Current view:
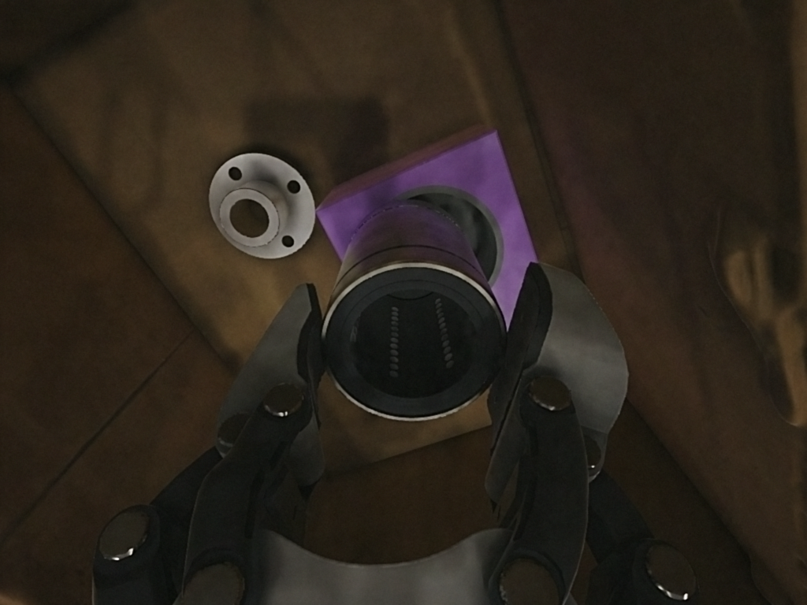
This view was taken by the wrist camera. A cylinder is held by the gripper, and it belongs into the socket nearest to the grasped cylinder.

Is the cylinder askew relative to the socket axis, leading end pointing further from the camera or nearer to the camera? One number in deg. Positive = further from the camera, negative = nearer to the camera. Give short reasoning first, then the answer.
Leading end at (408, 260)
50 mm back along its center line: (411, 314)
If it were straight, that would be at (409, 314)
The difference has a component of 0.4 px further from the camera
At about 2.82 px/mm, that's 0.4 / 2.82 = 0.1 mm
Its back end leans asin(0.1 / 50) = 0° that way
Final answer: 0
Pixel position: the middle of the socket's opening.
(433, 256)
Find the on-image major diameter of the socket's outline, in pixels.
127 px
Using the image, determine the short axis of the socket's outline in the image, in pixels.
119 px
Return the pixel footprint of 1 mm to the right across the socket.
2.4
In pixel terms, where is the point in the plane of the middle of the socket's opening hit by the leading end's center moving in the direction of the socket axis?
(408, 258)
